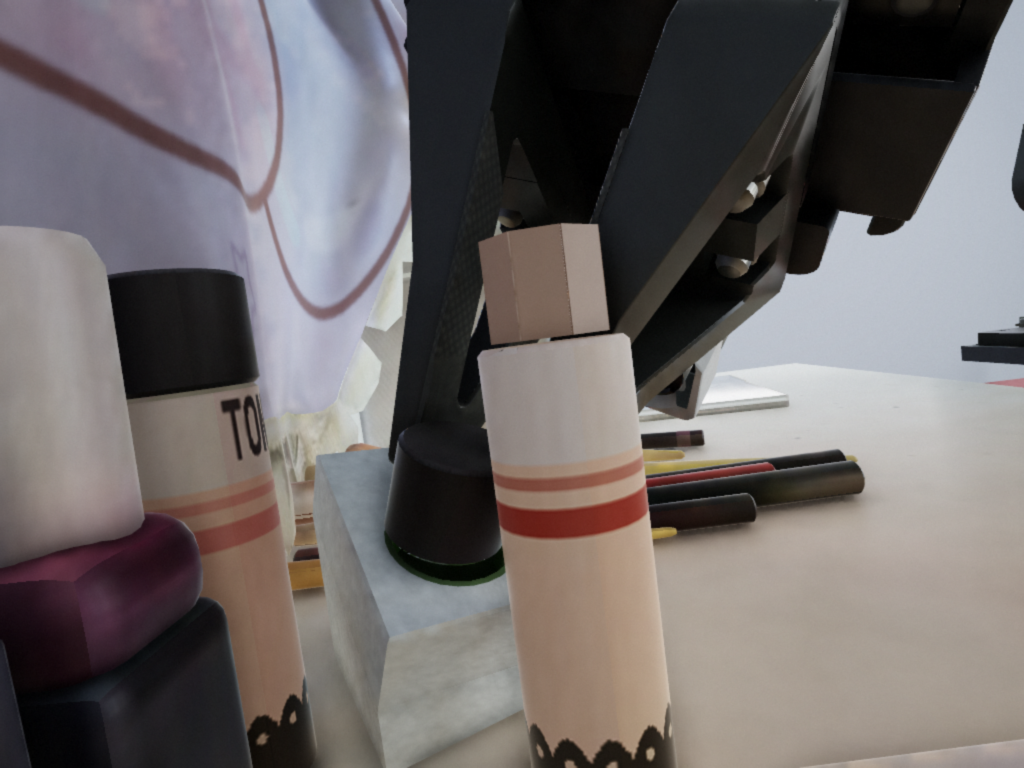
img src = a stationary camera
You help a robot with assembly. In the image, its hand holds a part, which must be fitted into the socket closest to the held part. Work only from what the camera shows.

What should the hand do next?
Tilt the part's back end 8° toward the viewer, pivoting on its leading end. Shift the part 1.6 mm to the right and 1.6 mm away from the viewer. Then guide it straight in.
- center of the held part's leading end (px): (443, 531)
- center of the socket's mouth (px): (452, 535)
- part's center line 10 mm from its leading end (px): (454, 477)
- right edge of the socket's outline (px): (513, 546)
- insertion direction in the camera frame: [-0.19, 0.89, 0.41]
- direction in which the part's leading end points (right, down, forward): [-0.21, 0.94, 0.27]
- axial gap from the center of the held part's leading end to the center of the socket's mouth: 1.8 mm
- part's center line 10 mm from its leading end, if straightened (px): (452, 482)
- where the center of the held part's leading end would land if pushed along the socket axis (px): (442, 540)
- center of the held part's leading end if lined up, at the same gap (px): (454, 527)
